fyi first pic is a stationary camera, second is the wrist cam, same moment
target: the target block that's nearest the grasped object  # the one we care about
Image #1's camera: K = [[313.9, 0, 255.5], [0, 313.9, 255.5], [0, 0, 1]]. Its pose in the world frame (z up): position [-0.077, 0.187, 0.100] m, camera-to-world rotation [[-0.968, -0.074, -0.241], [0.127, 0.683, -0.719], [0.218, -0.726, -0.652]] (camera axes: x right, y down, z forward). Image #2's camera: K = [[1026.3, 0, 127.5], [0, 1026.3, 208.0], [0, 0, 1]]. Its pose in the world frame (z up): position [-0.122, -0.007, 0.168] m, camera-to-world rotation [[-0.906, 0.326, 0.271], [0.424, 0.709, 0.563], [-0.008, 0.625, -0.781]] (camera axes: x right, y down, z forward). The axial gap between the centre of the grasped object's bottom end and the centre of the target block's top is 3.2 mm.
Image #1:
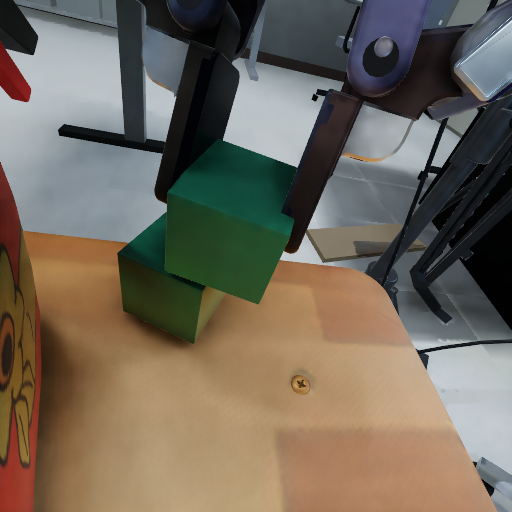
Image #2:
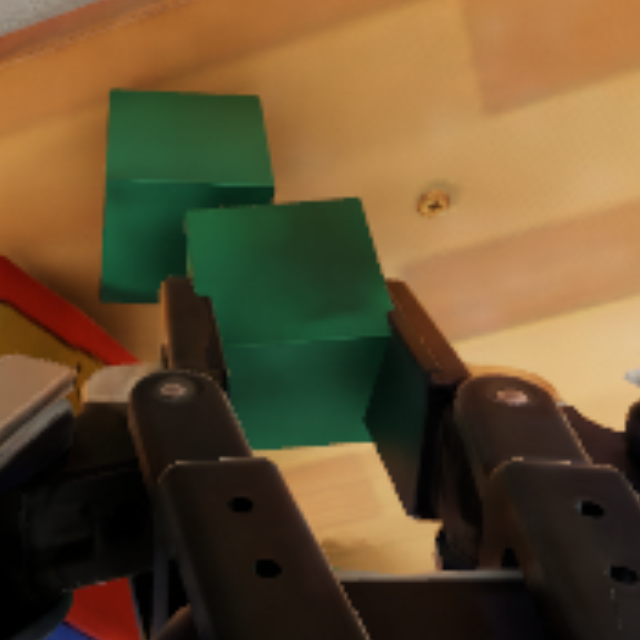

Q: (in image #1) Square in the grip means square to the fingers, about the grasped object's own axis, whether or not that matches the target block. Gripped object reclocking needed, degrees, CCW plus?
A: -6°
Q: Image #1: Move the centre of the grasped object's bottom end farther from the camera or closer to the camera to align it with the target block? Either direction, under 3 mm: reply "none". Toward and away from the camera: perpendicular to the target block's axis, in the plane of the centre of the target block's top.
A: Farther
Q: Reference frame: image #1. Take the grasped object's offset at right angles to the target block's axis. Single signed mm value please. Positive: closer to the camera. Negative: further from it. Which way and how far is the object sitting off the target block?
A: 5.0
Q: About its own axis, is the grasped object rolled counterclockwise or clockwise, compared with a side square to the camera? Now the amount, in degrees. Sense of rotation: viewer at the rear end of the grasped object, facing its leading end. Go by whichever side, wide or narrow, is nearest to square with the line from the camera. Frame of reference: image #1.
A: Clockwise, 8°
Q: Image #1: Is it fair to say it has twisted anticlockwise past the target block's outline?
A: Yes
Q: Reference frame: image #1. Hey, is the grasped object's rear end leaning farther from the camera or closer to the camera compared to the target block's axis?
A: Closer
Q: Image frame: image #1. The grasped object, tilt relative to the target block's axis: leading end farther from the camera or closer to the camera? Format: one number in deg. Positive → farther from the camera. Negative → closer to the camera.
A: 7
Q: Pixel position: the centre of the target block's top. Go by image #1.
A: (183, 244)
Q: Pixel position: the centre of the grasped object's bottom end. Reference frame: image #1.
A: (227, 254)
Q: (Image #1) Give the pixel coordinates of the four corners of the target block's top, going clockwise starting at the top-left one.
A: (115, 252), (168, 208), (240, 238), (202, 291)
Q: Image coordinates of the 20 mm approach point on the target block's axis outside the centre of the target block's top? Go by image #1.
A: (188, 193)
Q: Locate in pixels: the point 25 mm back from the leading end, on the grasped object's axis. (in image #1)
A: (242, 193)
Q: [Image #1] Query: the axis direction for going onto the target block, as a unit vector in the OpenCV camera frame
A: [-0.22, 0.73, 0.65]
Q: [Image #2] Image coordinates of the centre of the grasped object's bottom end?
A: (270, 260)
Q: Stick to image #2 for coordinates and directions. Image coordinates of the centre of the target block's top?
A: (183, 248)
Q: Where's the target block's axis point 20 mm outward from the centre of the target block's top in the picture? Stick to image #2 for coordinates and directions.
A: (187, 328)
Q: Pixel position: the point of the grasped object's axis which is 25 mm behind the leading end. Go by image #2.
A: (292, 377)
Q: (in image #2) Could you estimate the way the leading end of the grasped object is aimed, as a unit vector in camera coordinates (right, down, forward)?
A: [-0.04, -0.71, 0.71]
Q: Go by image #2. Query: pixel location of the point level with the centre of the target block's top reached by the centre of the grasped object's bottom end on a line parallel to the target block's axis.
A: (268, 249)
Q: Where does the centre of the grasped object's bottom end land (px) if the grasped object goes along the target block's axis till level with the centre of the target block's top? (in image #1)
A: (225, 261)
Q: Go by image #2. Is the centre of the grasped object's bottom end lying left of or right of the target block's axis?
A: Right
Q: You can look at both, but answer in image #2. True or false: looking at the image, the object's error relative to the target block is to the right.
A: True
